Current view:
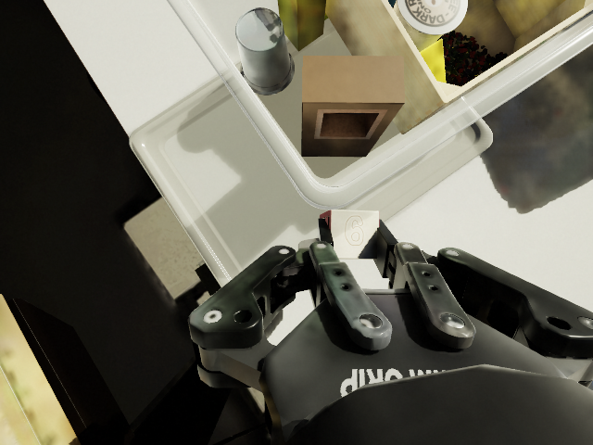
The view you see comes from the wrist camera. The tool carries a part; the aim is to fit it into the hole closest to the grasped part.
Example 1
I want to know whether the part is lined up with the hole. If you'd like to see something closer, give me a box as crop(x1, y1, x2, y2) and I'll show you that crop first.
crop(230, 20, 480, 270)
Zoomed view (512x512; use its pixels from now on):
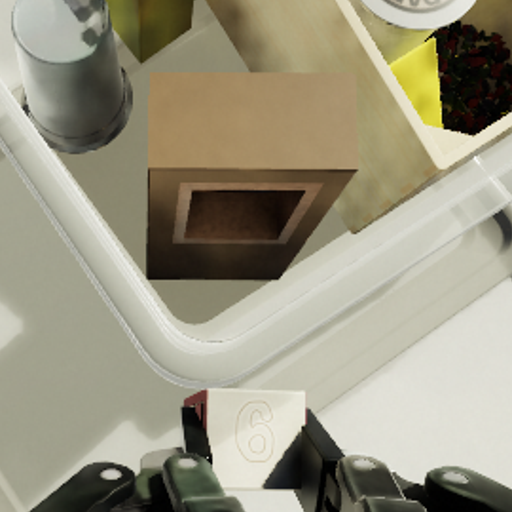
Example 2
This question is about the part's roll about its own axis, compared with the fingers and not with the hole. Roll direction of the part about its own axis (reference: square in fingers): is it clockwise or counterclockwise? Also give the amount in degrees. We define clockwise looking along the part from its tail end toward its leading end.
Clockwise, 9.0°
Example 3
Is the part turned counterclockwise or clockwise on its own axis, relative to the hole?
Clockwise
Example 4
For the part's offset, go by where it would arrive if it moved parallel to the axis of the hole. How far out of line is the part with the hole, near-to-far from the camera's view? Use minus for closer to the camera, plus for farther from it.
+2.0 mm
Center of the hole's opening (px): (238, 217)
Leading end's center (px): (240, 395)
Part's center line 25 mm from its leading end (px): (240, 473)
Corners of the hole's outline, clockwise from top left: (192, 189), (306, 190), (277, 239), (183, 238)
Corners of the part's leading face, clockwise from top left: (183, 399), (206, 387), (306, 390), (267, 401)
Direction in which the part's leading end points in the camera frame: [0.02, -1.00, 0.09]
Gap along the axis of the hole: 59.0 mm
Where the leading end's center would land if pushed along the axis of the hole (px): (239, 219)
